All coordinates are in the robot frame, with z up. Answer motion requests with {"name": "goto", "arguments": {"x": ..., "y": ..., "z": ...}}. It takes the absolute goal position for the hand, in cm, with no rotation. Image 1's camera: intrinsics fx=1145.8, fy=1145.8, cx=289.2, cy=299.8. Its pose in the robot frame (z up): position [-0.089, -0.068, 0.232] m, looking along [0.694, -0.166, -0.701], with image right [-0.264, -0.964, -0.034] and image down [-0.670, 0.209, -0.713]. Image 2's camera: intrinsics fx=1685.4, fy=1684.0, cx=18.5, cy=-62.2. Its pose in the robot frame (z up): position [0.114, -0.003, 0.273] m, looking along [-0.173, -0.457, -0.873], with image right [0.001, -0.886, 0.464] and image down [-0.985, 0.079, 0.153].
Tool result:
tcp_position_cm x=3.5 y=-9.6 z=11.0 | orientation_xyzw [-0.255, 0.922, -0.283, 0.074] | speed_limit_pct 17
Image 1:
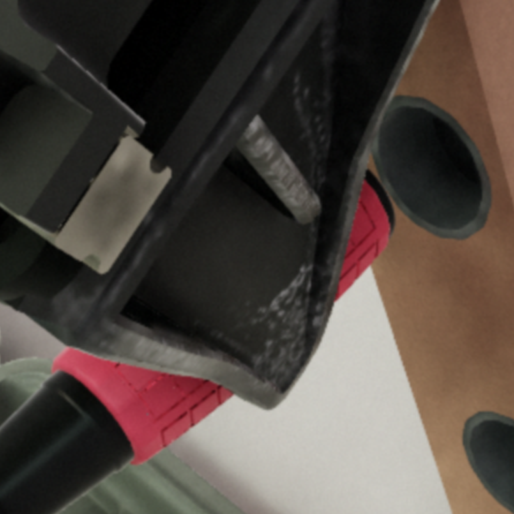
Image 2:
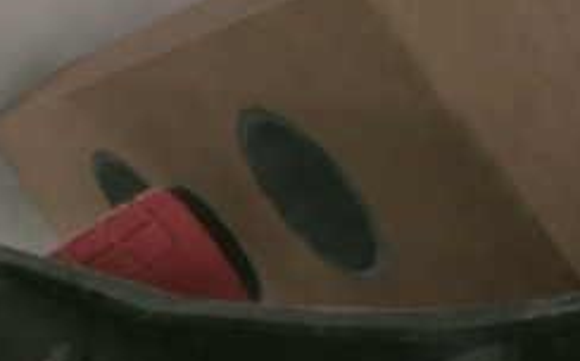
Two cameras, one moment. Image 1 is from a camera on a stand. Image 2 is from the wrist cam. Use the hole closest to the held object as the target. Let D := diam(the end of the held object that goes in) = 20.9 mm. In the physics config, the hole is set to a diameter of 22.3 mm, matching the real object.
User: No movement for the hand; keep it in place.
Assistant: {"name": "goto", "arguments": {"x": 3.5, "y": -9.6, "z": 11.0}}
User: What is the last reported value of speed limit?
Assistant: 17%
